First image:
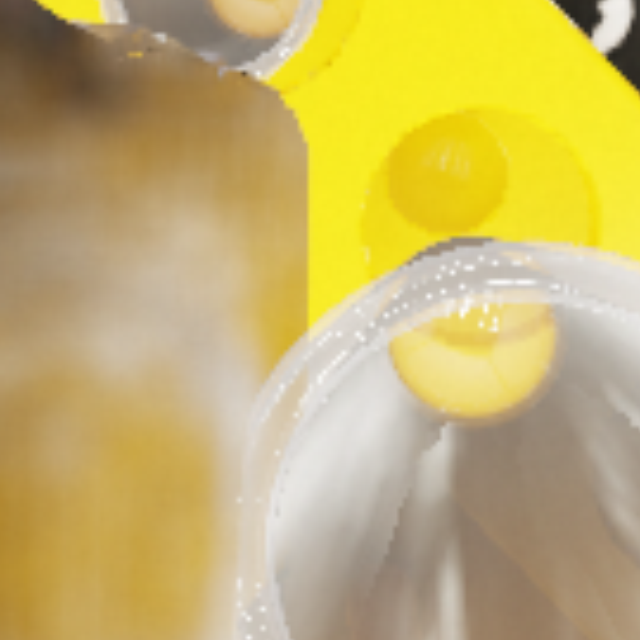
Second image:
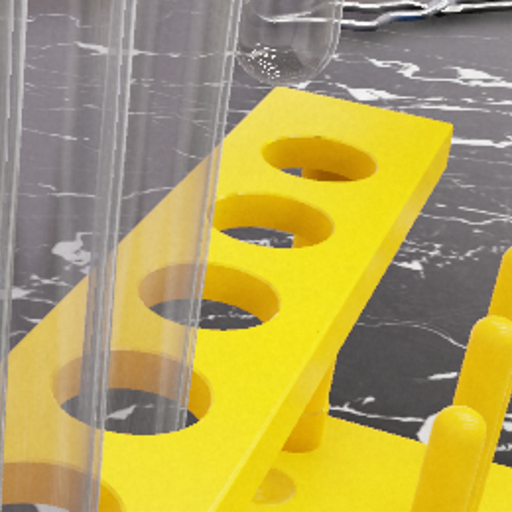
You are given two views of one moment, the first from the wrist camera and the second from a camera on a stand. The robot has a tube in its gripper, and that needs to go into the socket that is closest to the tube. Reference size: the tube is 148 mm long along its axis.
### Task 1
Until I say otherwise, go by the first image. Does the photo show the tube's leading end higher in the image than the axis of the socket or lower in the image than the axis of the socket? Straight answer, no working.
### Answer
lower

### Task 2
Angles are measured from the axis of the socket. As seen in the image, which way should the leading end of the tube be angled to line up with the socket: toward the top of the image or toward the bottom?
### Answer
top

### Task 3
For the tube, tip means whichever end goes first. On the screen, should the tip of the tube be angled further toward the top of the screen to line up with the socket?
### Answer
Yes

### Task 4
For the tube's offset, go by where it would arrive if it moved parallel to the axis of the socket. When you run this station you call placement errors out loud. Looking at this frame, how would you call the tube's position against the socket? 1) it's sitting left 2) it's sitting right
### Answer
1

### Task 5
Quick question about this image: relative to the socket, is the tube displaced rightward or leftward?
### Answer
It's displaced leftward.

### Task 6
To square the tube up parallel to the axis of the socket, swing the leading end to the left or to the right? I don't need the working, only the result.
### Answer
left

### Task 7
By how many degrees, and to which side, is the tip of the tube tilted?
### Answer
2° to the right
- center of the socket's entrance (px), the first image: (480, 227)
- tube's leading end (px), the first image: (470, 329)
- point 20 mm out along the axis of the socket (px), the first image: (492, 247)
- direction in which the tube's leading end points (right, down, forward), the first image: [0.05, -0.05, 1.00]
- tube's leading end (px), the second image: (279, 82)
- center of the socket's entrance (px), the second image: (209, 293)
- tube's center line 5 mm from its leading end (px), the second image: (282, 48)
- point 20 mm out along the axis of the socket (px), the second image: (225, 173)
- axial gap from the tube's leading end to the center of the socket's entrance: 35 mm
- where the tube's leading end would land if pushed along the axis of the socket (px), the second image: (246, 297)
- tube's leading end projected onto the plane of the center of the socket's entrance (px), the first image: (452, 284)

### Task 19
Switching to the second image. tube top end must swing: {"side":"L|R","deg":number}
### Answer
{"side":"R","deg":3}

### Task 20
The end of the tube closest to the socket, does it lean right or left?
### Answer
It leans right.
